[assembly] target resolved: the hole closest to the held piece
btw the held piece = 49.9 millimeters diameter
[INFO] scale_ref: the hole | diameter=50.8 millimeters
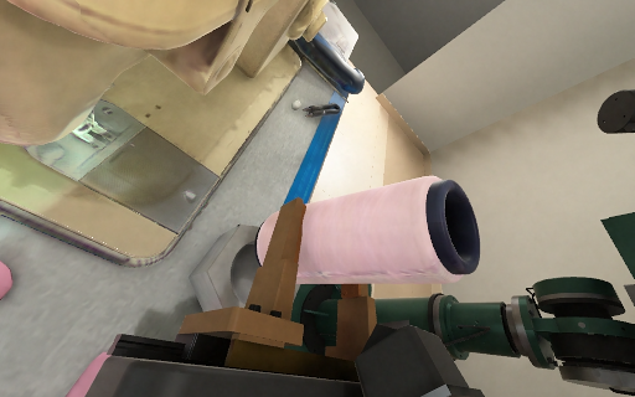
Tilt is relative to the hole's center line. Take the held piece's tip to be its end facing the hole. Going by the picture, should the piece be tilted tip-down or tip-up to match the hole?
tip-down
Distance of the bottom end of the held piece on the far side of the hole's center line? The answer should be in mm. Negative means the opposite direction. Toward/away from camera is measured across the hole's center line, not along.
4.7
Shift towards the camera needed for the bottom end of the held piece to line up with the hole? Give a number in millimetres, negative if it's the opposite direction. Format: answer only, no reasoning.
4.7
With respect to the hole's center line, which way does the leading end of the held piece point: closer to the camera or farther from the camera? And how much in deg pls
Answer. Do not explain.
farther, 4 degrees
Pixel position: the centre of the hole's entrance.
(263, 272)
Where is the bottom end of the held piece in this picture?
(285, 245)
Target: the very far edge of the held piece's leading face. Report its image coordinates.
(310, 240)
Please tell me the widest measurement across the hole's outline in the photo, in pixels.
70 px
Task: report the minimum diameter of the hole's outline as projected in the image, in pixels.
60 px
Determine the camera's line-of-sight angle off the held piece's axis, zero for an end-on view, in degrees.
32 degrees
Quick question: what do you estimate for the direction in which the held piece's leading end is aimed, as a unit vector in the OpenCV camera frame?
[-0.63, 0.21, 0.74]
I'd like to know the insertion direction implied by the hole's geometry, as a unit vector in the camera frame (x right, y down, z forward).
[-0.65, 0.32, 0.68]
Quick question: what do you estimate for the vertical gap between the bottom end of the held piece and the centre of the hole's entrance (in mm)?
29.4 mm
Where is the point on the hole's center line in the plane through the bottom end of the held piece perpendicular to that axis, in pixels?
(284, 268)
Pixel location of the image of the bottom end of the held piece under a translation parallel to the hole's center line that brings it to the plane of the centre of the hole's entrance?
(264, 252)
